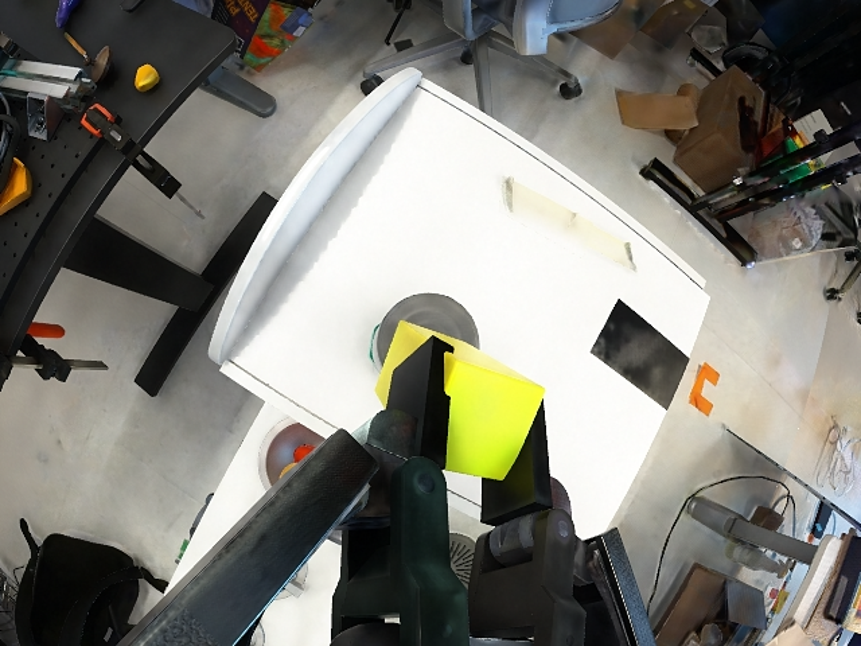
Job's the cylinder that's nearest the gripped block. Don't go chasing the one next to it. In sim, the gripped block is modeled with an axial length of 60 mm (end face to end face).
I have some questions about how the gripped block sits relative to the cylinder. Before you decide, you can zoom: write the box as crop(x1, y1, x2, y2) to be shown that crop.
crop(310, 220, 590, 500)
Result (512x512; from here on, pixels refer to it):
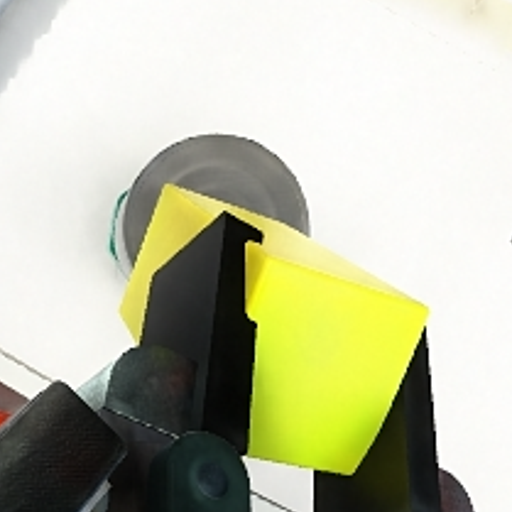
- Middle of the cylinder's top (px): (215, 231)
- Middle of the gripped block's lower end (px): (202, 267)
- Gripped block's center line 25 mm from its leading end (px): (240, 303)
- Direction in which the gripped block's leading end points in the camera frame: [-0.30, -0.18, 0.94]
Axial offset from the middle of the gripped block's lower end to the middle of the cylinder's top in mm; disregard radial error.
Can't tell exactly when looking along the axis: about 0 to 18 mm. A side view would settle it.
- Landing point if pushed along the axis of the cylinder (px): (196, 267)
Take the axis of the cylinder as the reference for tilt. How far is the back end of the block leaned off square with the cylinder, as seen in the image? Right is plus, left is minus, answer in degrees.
8.3°
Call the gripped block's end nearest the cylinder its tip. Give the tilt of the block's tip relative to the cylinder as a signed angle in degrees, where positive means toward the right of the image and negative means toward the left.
-8.3°
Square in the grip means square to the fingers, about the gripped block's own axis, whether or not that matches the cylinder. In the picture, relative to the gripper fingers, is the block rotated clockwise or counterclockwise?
It's rotated counterclockwise.
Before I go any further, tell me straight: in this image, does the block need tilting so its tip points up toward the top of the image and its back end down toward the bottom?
No
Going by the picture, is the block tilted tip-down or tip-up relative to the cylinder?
tip-up
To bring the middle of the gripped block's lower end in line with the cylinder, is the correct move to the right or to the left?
Right
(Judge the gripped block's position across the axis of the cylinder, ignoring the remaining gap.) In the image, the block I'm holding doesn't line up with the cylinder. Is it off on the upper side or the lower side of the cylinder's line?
lower
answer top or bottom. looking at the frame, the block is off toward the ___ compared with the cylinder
bottom
